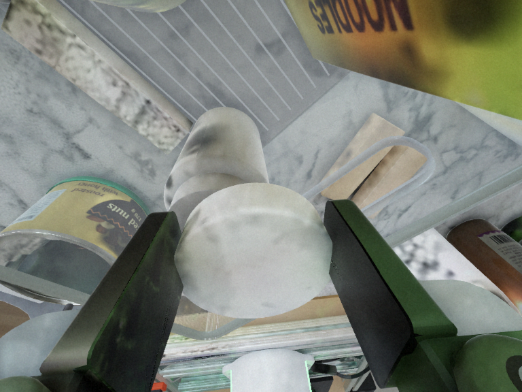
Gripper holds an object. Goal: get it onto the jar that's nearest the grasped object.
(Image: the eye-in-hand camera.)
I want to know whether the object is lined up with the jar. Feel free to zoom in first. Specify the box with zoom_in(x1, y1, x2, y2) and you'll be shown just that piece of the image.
zoom_in(100, 20, 410, 330)
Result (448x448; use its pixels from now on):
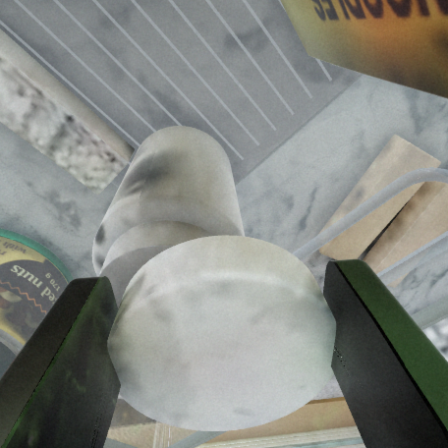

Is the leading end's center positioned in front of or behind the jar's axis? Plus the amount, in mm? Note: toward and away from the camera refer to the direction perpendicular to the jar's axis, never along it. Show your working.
Leading end at (223, 321), jar at (168, 302)
Gap along the axis ≈ 16.4 mm
Pushed straight on, it lands at (219, 276)
Its miss has a component of 27.3 px toward the viewer
Scale that way ≈ 2.6 px/mm
Offset = 27.3 / 2.6 = 10.5 mm
Answer: In front, 10.5 mm

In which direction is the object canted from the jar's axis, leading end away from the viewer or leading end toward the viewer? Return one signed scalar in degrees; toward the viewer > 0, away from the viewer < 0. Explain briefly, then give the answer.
If it were straight, the object would be seen about 48° from end-on
It's seen about 44° from end-on
Its rear end leans 48 - 44 = 4° toward the viewer, so its leading end points away from the viewer
Answer: -4
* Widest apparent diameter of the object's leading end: 202 px
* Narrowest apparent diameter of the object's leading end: 147 px
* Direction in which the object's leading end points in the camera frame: [-0.07, -0.53, 0.85]
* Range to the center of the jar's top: 9.5 cm
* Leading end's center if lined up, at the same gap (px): (162, 349)
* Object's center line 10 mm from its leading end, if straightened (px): (225, 357)
